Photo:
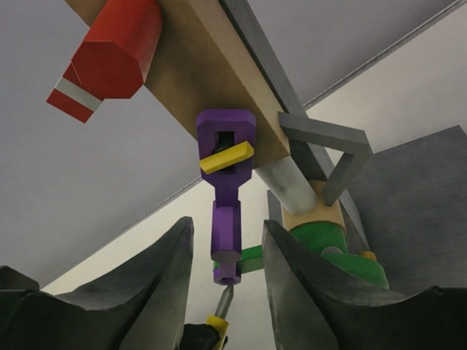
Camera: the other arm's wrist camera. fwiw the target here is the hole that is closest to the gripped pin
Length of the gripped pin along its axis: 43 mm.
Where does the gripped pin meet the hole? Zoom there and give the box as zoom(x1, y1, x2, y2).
zoom(190, 250, 290, 350)
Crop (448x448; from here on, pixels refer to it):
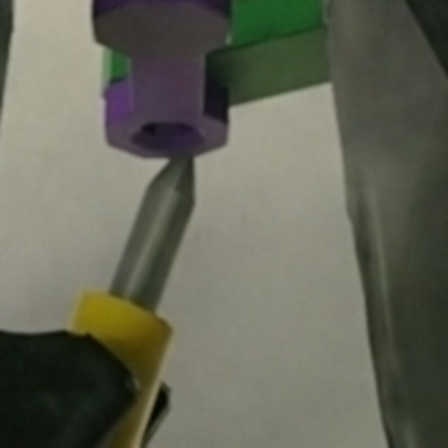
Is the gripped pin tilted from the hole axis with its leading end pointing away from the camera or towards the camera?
Towards
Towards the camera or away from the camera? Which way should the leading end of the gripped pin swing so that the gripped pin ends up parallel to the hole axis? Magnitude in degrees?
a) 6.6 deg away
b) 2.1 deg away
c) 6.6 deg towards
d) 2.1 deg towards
a
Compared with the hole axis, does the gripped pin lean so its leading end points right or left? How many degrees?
Right, 20.8 deg
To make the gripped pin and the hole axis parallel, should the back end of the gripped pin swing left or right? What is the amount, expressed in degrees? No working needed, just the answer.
Right, 20.8 deg
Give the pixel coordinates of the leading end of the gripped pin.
x=186, y=154
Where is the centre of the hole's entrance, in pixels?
x=166, y=135
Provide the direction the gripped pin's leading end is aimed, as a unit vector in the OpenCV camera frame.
[0.35, -0.78, 0.52]
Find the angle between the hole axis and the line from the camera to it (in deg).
68.1 deg
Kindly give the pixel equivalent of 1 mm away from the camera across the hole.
2.7
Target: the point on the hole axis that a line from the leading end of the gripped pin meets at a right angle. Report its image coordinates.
x=166, y=151
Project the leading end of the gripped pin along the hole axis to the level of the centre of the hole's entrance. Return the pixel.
x=186, y=139
